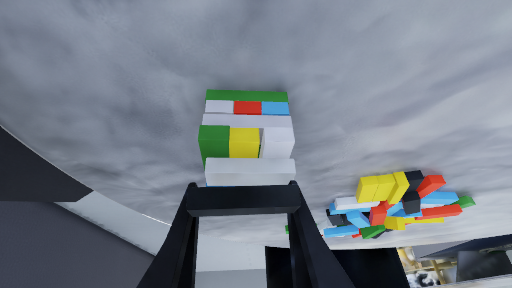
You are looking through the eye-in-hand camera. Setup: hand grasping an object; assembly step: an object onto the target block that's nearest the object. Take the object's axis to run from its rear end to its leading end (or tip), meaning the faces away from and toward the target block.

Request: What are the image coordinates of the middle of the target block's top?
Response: [244, 150]

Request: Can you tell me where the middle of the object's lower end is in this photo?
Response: [243, 190]

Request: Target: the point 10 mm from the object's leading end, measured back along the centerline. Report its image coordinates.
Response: [244, 211]

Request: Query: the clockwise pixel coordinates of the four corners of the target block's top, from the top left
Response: [228, 141], [260, 142], [258, 158], [229, 158]

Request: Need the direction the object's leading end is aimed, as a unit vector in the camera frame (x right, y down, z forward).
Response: [-0.05, -0.88, 0.47]

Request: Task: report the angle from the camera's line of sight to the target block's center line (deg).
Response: 55.9

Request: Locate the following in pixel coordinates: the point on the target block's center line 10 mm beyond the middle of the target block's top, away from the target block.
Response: [244, 166]

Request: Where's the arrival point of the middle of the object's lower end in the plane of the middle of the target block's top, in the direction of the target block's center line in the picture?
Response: [243, 150]

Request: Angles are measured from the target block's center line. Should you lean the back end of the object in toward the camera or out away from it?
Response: toward

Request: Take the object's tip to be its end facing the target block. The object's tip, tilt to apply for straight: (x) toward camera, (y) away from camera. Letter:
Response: y

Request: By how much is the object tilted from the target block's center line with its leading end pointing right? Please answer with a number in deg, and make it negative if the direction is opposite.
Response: -1.1

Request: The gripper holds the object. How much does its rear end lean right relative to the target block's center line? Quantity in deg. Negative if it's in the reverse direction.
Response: 1.1
